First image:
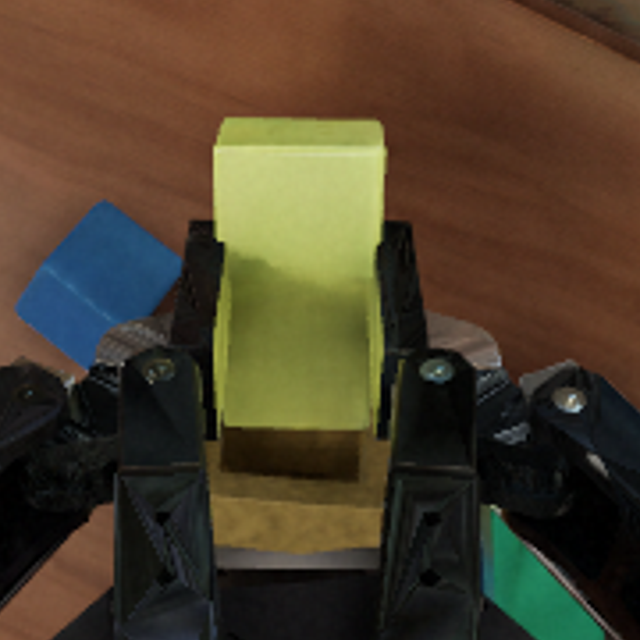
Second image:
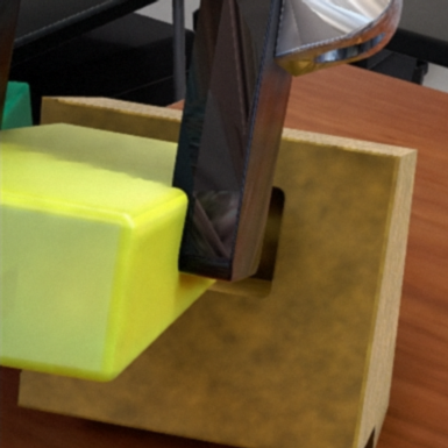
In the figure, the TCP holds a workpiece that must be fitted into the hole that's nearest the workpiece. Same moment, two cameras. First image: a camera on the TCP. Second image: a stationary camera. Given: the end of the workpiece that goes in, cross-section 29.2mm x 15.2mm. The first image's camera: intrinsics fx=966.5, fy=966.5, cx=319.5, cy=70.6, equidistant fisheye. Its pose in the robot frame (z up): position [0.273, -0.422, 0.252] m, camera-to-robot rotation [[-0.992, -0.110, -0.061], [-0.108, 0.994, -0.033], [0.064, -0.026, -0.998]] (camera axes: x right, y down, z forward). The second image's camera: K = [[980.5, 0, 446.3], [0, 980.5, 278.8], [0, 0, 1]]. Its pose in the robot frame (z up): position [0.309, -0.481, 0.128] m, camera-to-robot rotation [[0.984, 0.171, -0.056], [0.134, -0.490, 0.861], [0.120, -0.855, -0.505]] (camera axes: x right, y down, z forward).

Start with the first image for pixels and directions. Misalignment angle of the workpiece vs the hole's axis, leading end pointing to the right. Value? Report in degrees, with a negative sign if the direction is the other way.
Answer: 6

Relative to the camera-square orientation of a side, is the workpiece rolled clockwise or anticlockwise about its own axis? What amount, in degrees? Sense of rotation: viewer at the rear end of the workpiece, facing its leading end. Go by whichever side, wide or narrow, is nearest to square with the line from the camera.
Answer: 0 degrees

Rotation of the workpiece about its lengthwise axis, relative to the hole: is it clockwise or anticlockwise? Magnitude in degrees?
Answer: clockwise, 1 degree

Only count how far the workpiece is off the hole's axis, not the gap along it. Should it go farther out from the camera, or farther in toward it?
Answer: Farther out from the camera, 8.1 mm.

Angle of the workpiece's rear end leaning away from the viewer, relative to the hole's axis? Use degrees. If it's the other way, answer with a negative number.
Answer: 0
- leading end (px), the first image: [297, 408]
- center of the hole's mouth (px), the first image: [294, 450]
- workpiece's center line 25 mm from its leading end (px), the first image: [299, 304]
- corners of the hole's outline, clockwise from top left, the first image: [223, 418], [365, 430], [370, 483], [218, 471]
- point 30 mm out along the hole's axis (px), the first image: [310, 340]
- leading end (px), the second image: [151, 191]
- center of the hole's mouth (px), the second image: [181, 228]
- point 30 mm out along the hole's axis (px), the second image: [101, 256]
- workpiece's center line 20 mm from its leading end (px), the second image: [105, 210]
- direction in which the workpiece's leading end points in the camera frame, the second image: [-0.01, -0.21, 0.98]
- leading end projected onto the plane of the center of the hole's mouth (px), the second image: [194, 181]
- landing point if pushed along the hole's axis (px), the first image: [288, 474]

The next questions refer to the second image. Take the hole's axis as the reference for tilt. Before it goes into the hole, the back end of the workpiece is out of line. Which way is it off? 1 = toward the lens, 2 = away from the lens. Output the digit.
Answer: 1

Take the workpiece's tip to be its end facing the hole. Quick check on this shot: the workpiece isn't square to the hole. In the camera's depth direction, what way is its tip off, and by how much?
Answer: Away from the camera, 5°

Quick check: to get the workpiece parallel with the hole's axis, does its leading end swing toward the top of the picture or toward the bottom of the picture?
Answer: down

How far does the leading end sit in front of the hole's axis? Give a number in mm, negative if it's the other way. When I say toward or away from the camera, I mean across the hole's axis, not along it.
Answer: 4.7

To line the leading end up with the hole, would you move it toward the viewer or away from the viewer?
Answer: away
